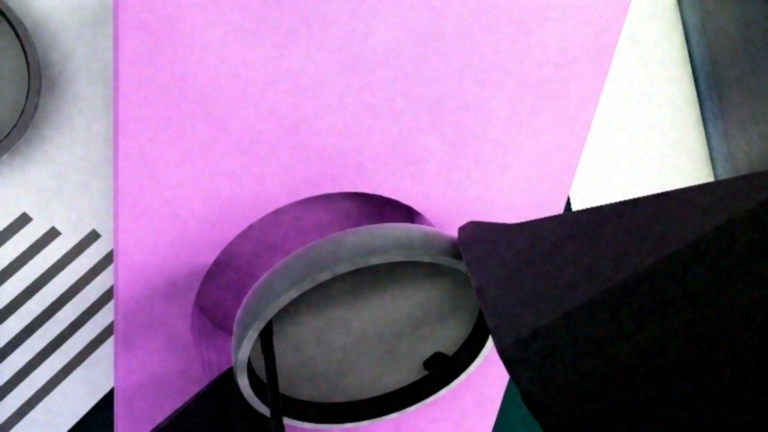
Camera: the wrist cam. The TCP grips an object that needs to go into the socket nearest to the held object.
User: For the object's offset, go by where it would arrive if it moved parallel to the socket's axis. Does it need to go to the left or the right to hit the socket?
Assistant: left
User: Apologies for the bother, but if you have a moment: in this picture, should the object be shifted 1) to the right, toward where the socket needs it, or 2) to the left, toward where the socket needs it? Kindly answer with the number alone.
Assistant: 2
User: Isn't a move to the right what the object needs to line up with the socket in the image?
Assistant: No
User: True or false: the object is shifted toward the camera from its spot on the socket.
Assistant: True
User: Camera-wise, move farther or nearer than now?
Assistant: Farther
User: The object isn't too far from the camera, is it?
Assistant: No, it isn't.
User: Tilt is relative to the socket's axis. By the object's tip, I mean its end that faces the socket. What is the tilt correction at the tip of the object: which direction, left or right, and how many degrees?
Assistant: Left, 7°
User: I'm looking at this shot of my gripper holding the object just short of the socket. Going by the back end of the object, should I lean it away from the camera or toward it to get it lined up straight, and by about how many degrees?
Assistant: Toward the camera, 12°
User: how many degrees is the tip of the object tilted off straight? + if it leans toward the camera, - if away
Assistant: +12°
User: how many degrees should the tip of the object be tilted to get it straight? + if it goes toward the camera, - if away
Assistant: -12°
